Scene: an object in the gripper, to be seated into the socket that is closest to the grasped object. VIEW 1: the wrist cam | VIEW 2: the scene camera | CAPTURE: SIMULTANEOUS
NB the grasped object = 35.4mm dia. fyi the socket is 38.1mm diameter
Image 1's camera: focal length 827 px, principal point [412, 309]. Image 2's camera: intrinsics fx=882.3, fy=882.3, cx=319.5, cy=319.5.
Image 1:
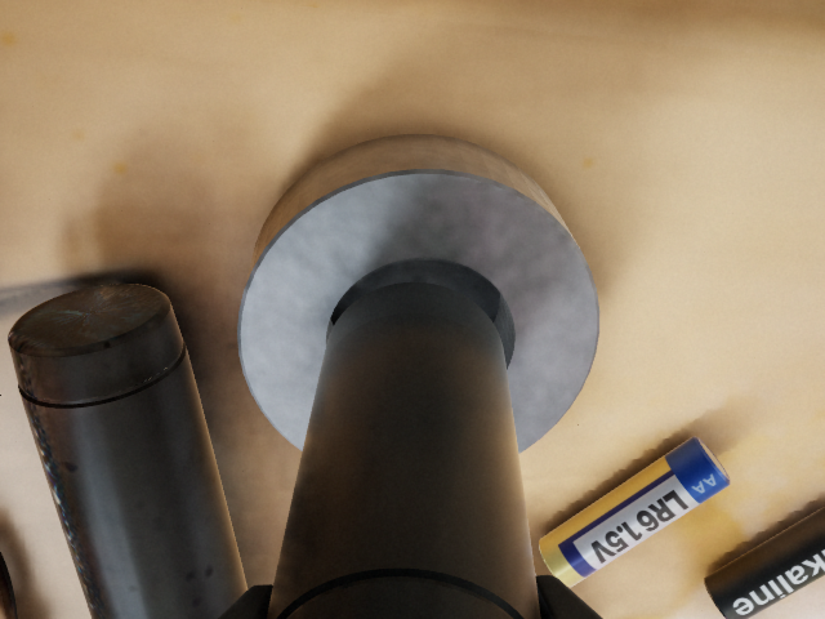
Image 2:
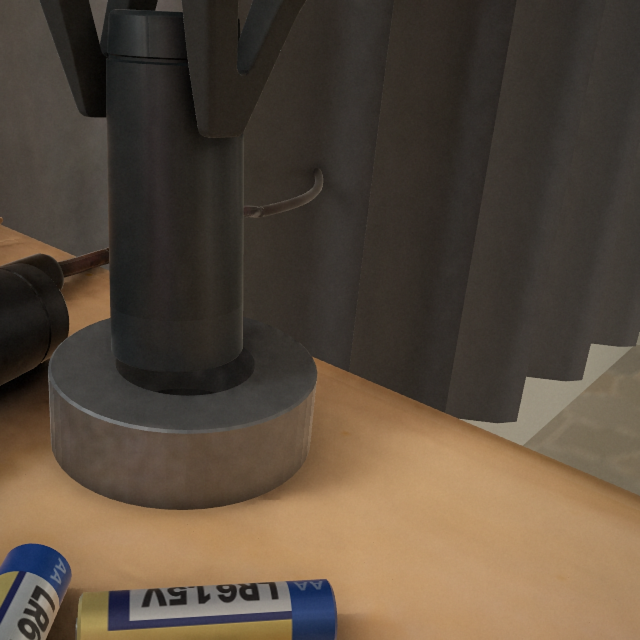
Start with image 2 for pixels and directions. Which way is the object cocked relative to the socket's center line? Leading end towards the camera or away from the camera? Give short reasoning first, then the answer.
If it were straight, the object would be seen about 64° from end-on
It's seen about 69° from end-on
Its rear end leans 69 - 64 = 5° away from the camera, so its leading end points towards the camera
=> Towards
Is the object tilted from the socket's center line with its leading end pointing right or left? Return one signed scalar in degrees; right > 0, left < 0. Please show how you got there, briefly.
Leading end at [177, 348]
50 mm back along its center line: [176, 164]
If it were straight, that would be at [182, 169]
The difference has a component of 7.0 px left
At about 4.01 px/mm, that's 7.0 / 4.01 = 1.7 mm
Its rear end leans asin(1.7 / 50) = 2° that way, so its leading end points right
=> +2
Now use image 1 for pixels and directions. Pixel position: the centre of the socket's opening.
[421, 344]
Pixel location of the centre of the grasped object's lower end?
[414, 363]
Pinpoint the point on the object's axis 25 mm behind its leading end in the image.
[411, 434]
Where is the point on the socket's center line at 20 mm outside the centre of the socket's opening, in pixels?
[429, 400]
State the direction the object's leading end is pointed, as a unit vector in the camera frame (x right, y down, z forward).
[0.02, -0.42, 0.91]
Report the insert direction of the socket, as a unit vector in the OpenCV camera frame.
[-0.07, -0.47, 0.88]
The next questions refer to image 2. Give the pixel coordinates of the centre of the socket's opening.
[186, 361]
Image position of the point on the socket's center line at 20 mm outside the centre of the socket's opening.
[188, 294]
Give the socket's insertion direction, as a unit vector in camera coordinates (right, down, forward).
[-0.09, 0.91, 0.41]
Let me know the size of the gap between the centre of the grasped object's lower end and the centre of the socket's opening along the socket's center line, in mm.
4.3
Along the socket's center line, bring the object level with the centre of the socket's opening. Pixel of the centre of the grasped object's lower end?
[177, 362]
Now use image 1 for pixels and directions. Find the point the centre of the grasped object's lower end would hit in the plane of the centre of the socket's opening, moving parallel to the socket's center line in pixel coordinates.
[413, 352]
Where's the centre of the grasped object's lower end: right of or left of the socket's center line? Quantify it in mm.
1.8 mm left
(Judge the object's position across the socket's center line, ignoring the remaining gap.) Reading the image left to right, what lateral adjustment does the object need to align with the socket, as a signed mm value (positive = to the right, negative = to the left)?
+1.8 mm
